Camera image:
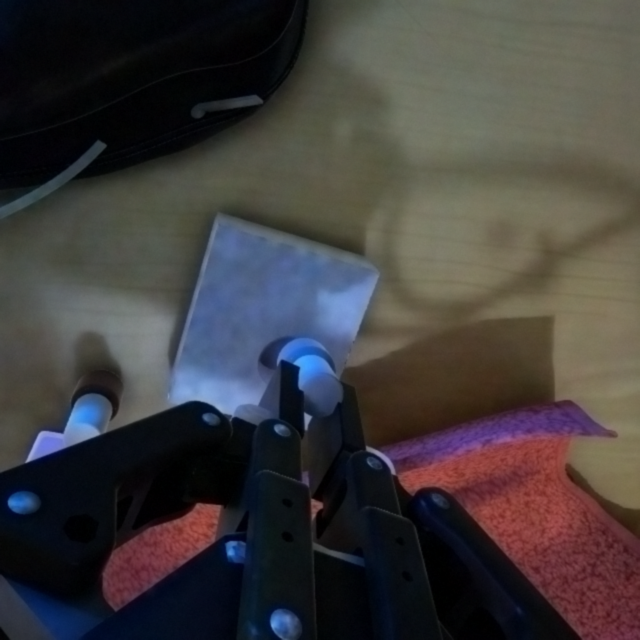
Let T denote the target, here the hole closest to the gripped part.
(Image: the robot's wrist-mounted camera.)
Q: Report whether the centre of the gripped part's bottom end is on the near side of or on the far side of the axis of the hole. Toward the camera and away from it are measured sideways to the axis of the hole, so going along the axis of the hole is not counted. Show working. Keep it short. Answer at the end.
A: Leading end at x=302, y=363, hole at x=287, y=364
Gap along the axis ≈ 23.9 mm
Pushed straight in, it lands at x=293, y=338
Its miss has a component of 22.2 px to the near side
Scale that way ≈ 2.15 px/mm
Offset = 22.2 / 2.15 = 10.3 mm
Answer: near side
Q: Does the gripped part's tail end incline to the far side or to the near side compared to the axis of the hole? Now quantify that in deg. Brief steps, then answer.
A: If it were straight, the gripped part would be seen about 27° from end-on
It's seen about 16° from end-on
Its tail end leans 27 - 16 = 11° to the near side, so its leading end points to the far side
Answer: near side, 11 deg
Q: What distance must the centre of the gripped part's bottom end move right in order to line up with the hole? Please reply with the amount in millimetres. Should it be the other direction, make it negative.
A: -5.8
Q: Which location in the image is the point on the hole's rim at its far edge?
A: x=296, y=389
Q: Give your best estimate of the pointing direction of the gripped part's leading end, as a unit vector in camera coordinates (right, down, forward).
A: [-0.16, -0.16, 0.97]
